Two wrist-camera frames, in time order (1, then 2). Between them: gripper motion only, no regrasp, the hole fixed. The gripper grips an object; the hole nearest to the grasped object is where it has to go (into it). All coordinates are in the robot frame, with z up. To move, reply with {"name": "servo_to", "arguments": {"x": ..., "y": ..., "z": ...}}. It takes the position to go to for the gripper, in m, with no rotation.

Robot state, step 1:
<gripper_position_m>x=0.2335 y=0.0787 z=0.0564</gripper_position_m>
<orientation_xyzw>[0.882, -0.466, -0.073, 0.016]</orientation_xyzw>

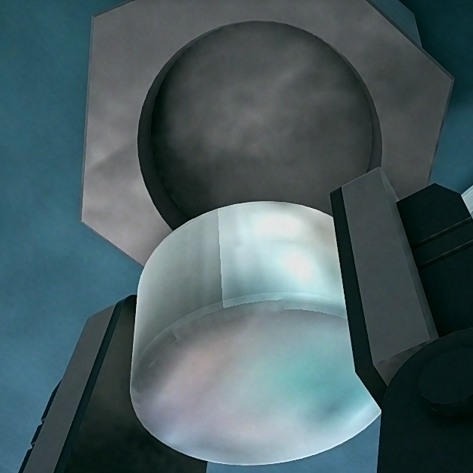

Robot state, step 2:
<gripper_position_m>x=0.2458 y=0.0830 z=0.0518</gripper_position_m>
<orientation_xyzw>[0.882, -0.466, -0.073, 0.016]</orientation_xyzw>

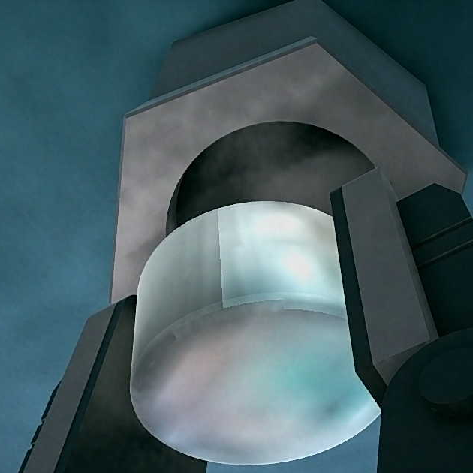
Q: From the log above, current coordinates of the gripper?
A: x=0.2458 y=0.0830 z=0.0518
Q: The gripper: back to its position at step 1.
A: {"name": "servo_to", "arguments": {"x": 0.2335, "y": 0.0787, "z": 0.0564}}
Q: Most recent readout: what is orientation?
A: [0.882, -0.466, -0.073, 0.016]
